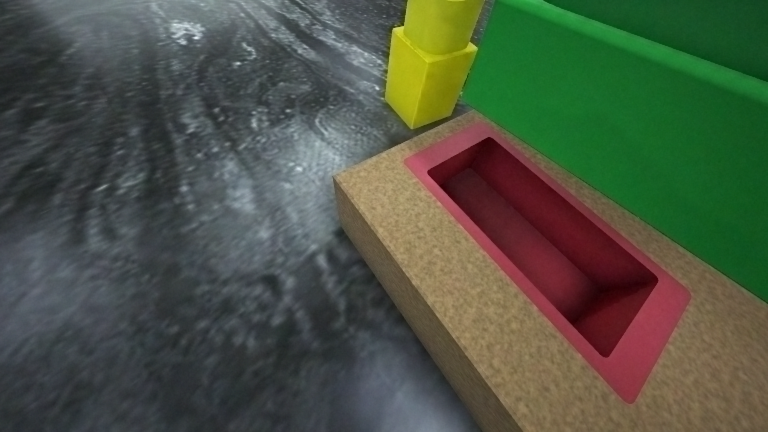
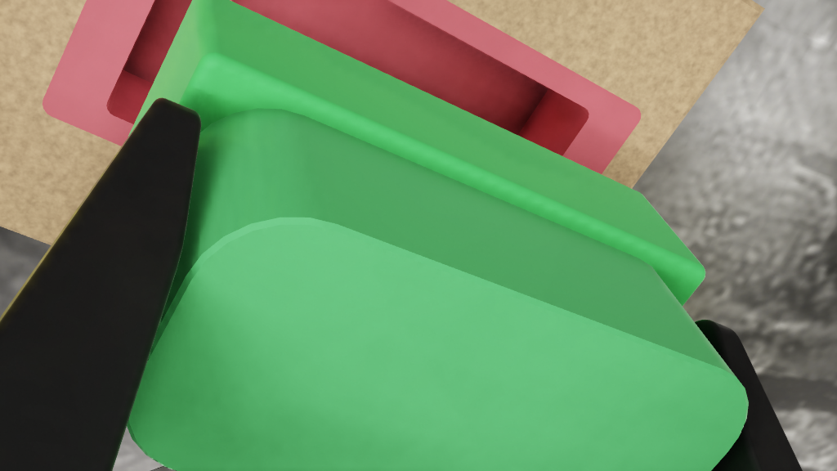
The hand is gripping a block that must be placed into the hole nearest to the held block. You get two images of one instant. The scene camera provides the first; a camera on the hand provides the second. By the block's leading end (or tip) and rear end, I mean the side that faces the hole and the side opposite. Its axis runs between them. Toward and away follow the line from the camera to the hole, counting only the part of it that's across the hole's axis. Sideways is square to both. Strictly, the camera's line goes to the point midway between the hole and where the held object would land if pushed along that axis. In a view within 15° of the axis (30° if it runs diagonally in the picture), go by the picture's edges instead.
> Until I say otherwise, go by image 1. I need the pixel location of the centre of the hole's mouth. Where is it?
(534, 221)
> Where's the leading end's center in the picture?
(626, 152)
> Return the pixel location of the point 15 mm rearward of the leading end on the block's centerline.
(724, 72)
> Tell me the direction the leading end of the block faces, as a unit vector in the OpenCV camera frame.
[-0.05, 0.54, 0.84]
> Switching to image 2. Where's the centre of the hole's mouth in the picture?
(359, 111)
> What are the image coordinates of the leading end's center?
(386, 209)
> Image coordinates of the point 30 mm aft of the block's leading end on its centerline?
(446, 364)
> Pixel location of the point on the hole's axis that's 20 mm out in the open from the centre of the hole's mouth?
(375, 171)
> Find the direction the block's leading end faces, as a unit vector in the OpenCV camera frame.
[-0.23, -0.53, 0.82]
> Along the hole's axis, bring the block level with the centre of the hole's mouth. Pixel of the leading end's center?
(361, 120)
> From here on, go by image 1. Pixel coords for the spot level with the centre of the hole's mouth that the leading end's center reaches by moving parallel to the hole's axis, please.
(533, 217)
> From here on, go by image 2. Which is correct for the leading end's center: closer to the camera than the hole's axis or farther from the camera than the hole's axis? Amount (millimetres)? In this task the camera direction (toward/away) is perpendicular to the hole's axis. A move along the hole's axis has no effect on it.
farther, 1.5 mm
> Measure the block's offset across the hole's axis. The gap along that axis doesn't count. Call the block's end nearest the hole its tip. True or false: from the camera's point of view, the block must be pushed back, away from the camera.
False
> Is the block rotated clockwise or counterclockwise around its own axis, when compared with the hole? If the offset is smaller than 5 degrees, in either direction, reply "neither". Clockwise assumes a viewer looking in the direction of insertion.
neither
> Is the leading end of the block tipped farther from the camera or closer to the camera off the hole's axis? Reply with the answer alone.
closer
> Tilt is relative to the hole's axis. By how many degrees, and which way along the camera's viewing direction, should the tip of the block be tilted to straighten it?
3° away from the camera
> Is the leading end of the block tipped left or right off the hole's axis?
left
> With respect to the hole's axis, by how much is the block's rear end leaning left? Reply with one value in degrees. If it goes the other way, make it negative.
-3
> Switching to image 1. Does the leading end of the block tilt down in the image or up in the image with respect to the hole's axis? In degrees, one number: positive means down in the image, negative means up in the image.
5
